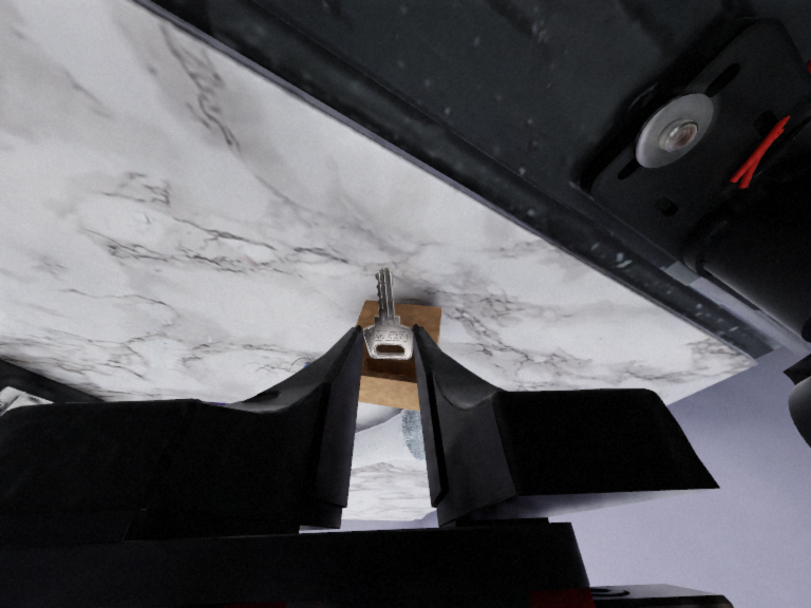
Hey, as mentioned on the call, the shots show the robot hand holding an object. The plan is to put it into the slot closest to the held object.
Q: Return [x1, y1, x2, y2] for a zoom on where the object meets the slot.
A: [270, 220, 470, 420]
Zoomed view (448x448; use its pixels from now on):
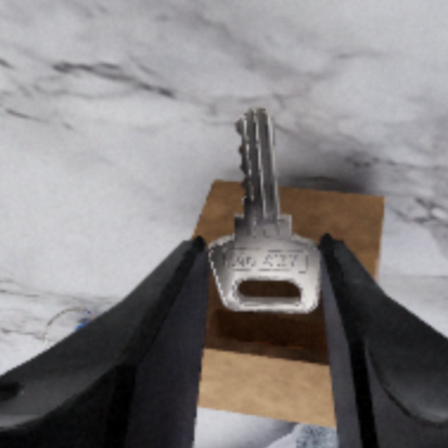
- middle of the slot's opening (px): [272, 330]
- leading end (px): [270, 309]
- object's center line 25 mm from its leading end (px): [262, 221]
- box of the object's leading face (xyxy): [225, 305, 315, 314]
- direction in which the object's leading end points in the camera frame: [0.04, 0.85, 0.53]
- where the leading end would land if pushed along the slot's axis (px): [272, 328]
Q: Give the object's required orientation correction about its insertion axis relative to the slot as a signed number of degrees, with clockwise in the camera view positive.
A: 5.3°
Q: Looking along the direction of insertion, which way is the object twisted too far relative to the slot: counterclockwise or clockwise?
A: counterclockwise
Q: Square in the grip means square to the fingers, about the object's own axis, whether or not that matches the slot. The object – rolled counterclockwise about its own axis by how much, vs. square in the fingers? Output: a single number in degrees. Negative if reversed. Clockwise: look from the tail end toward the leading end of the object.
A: -6.6
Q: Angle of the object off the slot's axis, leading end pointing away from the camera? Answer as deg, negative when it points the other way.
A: -12.3
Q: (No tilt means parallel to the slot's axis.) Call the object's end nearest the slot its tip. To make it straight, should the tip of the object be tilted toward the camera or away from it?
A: The tip should be tilted 12.3° away from the camera.
